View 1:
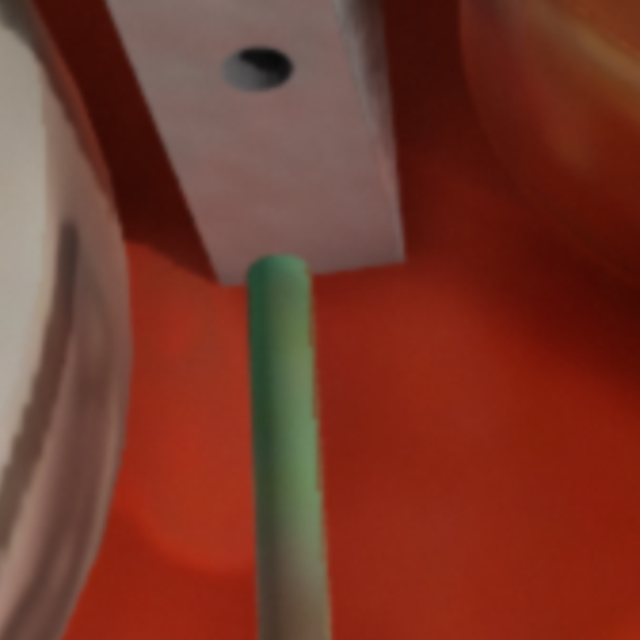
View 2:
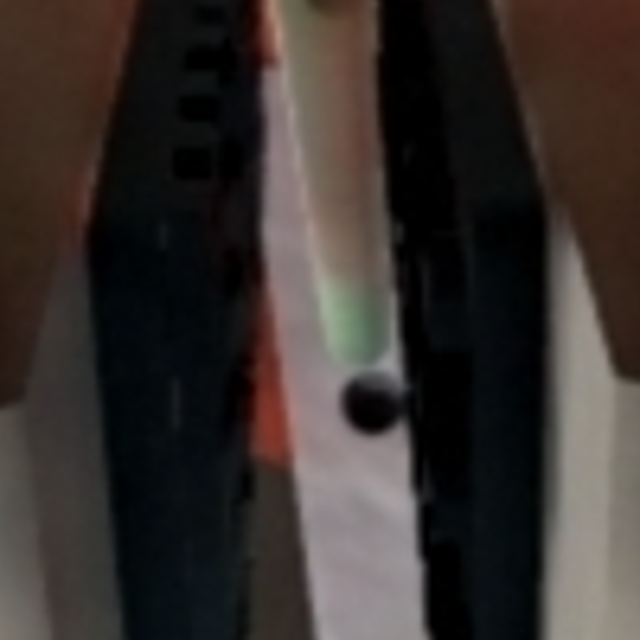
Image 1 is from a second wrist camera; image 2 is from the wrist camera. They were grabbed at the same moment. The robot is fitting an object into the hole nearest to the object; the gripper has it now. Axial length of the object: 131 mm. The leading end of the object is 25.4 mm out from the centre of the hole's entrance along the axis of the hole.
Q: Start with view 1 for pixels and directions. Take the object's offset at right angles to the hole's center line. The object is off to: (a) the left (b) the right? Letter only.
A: b
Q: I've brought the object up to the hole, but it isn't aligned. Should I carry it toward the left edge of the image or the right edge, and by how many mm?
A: The left edge, 1.0 mm
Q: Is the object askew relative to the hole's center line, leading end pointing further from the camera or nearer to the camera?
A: Further
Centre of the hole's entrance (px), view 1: (257, 69)
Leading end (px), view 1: (278, 272)
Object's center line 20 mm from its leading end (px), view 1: (286, 438)
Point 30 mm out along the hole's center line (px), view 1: (270, 309)
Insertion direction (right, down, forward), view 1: [-0.02, -0.86, 0.51]
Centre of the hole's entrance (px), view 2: (373, 403)
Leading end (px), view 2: (358, 335)
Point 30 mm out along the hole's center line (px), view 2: (366, 326)
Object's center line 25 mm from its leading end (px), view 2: (352, 276)
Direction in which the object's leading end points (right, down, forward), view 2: [0.04, 0.22, 0.97]
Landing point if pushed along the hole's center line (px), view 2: (364, 400)
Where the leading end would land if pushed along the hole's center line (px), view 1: (266, 71)
